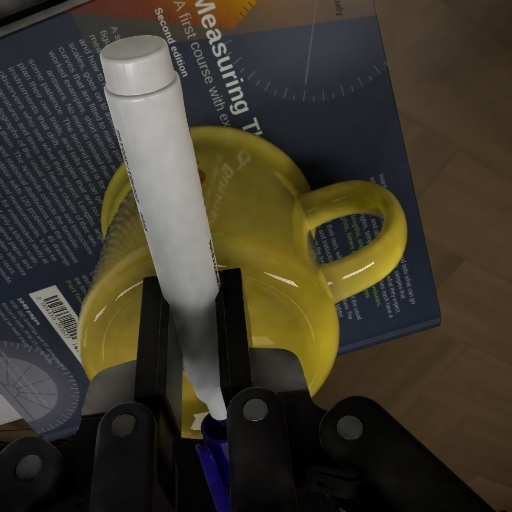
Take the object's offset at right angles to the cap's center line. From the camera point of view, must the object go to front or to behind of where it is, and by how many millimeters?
To behind, 7.0 mm
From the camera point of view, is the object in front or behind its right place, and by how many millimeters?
In front, 7.0 mm
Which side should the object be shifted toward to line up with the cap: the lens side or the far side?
the far side
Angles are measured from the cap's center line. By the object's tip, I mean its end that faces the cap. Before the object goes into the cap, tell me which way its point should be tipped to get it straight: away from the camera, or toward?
Toward
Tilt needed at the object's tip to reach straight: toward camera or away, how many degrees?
Toward, 7°
